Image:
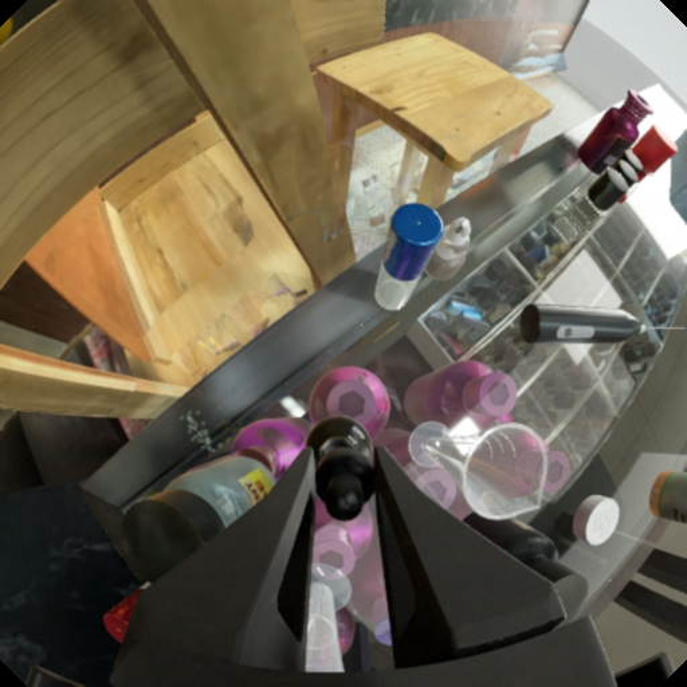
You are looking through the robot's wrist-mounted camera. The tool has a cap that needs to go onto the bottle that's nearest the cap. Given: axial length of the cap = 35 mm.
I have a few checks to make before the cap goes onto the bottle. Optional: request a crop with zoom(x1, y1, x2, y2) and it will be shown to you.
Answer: zoom(280, 380, 420, 520)
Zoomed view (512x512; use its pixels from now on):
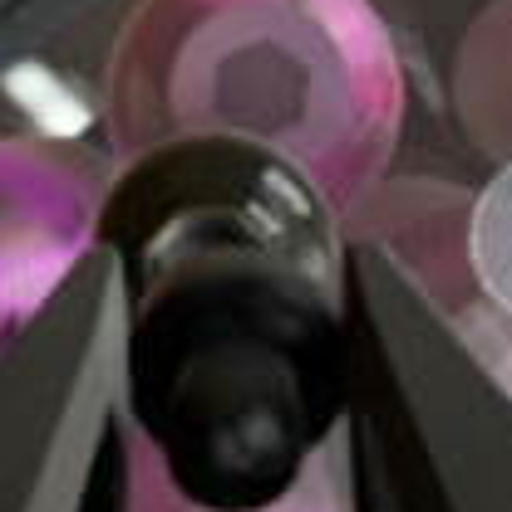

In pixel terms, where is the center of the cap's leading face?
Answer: (236, 342)

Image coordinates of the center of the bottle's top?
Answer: (207, 279)

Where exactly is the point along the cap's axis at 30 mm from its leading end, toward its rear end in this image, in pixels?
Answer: (234, 449)

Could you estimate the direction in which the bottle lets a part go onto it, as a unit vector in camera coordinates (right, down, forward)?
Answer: [0.01, 0.21, 0.98]

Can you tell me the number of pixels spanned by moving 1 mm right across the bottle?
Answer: 8.3

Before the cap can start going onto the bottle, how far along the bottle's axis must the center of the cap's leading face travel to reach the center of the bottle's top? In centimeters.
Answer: Unclear from nearly end-on: probably 1 to 2.5 cm. A side view would settle it.

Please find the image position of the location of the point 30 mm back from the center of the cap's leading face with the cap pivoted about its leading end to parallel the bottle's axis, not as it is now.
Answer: (235, 413)

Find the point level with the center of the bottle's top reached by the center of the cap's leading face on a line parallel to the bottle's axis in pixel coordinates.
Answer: (237, 312)

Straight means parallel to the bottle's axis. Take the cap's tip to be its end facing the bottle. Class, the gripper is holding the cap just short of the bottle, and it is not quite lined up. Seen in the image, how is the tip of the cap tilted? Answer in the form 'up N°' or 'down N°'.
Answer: up 6°

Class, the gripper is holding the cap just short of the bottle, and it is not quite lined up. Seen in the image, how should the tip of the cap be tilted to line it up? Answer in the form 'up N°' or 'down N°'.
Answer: down 6°

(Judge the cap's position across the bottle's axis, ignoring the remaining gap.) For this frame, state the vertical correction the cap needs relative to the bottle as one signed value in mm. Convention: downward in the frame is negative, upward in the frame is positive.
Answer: +4 mm

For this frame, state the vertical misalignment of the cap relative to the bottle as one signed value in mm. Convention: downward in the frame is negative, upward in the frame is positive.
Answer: -4 mm
